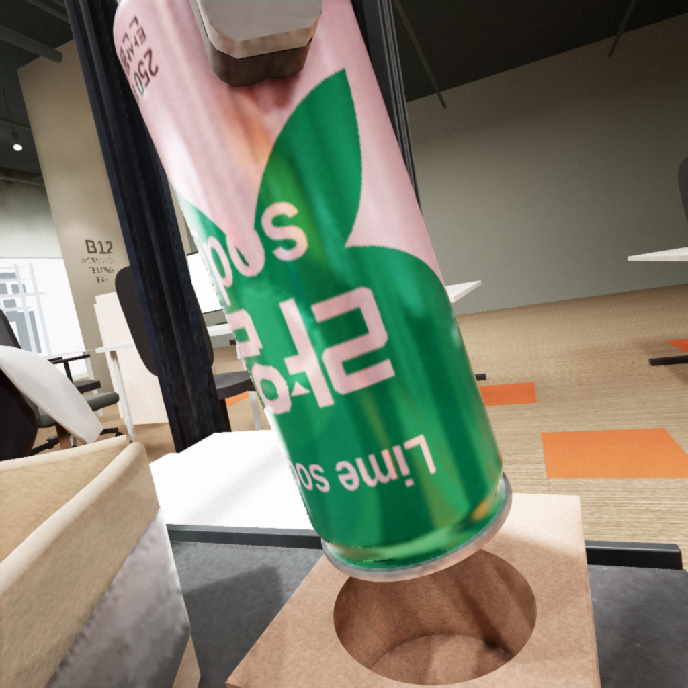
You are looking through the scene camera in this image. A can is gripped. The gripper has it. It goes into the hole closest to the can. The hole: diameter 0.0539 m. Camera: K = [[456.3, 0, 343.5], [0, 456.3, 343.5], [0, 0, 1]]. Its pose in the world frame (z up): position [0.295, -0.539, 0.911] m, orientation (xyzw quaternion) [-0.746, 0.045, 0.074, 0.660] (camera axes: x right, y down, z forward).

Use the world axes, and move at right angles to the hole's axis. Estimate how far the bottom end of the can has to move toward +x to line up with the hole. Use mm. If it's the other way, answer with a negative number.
0.5
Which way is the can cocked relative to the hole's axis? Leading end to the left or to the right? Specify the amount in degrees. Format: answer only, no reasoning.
Right, 10°
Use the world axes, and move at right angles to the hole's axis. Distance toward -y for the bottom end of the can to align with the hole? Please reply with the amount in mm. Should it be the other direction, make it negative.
0.5
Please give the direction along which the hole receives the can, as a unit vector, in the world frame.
[0.00, 0.00, -1.00]
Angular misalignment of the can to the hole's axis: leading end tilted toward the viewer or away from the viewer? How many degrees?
Away, 3°
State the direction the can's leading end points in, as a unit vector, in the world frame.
[0.18, 0.04, -0.98]
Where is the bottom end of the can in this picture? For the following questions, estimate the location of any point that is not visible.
[414, 511]
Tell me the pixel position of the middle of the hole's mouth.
[430, 599]
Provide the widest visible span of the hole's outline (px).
203 px
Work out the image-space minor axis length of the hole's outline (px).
142 px
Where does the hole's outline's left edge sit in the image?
[333, 609]
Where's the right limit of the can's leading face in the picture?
[509, 483]
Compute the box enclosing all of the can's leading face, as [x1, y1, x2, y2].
[323, 460, 513, 583]
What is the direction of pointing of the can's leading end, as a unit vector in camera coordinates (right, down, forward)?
[0.35, 0.93, 0.15]
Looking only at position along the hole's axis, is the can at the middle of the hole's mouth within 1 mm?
No
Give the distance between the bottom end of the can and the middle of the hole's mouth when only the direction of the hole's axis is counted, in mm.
25.4 mm
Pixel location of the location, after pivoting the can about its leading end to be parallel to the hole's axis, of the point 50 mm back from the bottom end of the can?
[384, 328]
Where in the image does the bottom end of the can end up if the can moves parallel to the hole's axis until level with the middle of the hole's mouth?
[428, 598]
